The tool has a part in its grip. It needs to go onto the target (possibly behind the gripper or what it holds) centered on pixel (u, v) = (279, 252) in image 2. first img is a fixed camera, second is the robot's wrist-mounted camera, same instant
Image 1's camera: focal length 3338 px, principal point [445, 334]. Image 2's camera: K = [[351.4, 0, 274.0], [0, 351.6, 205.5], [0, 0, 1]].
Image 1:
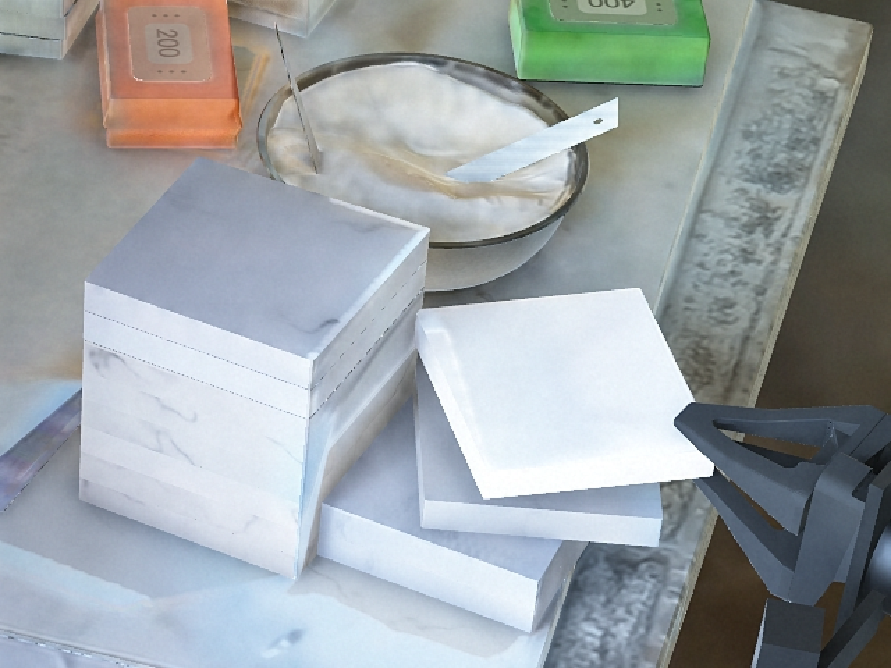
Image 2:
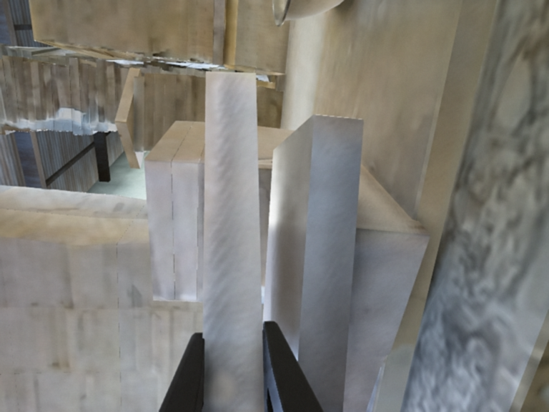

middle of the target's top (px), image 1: [535, 430]
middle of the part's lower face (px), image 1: [559, 405]
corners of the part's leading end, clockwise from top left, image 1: [412, 336], [635, 311], [712, 475], [479, 504]
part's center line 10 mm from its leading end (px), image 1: [562, 387]
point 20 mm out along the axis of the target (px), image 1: [540, 393]
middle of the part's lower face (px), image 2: [249, 252]
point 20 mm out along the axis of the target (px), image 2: [232, 250]
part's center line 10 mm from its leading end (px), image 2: [224, 252]
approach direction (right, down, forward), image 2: [0.99, 0.06, 0.12]
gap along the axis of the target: 13.5 mm
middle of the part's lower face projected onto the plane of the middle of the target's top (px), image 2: [282, 253]
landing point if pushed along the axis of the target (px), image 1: [556, 430]
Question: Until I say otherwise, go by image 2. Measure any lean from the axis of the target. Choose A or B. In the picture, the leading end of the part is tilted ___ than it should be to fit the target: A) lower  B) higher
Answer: B
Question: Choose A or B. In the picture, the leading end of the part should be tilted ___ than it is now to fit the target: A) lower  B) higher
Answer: A
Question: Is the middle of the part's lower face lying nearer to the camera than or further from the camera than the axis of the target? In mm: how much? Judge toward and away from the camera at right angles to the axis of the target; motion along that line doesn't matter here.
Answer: nearer, 8.7 mm
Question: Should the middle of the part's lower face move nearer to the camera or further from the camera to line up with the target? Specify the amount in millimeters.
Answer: further, 8.7 mm
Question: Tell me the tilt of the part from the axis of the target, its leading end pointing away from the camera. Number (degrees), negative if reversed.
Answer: 0
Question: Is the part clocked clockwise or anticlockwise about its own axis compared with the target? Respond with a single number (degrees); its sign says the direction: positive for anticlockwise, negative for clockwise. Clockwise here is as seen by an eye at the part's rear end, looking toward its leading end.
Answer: 15
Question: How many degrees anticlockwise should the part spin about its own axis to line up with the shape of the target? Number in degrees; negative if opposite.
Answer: -15
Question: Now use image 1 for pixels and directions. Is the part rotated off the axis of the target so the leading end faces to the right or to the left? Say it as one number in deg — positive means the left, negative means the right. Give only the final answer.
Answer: 1
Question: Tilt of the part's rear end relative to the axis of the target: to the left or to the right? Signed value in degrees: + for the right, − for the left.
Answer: 1
